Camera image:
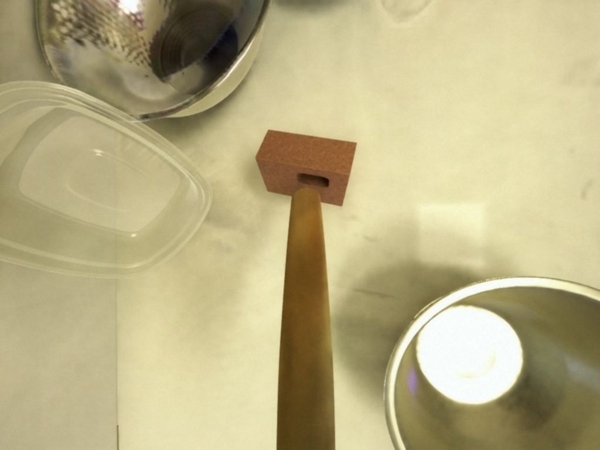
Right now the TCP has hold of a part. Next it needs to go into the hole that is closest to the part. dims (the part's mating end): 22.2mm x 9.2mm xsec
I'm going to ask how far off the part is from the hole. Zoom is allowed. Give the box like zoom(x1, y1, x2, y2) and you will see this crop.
zoom(220, 130, 380, 290)
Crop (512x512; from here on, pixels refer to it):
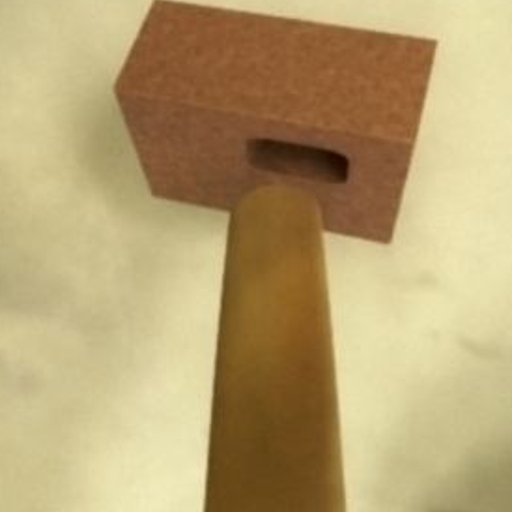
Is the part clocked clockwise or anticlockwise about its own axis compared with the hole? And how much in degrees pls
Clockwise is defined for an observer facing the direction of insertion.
anticlockwise, 2°
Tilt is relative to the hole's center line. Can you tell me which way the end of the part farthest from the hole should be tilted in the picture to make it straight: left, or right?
Left
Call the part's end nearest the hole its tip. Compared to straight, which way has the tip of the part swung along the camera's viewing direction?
Away from the camera
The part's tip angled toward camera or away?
away
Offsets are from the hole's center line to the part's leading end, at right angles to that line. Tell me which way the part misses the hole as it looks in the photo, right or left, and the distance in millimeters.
Left, 2.3 millimeters
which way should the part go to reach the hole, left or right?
right
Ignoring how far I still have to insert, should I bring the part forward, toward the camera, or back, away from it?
I should bring it back.
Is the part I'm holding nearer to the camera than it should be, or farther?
It's nearer than it should be.
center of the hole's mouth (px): [296, 160]
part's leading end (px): [275, 198]
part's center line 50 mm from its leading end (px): [275, 384]
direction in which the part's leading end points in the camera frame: [0.02, -0.81, 0.59]
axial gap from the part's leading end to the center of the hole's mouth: 15.9 mm
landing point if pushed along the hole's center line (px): [291, 145]
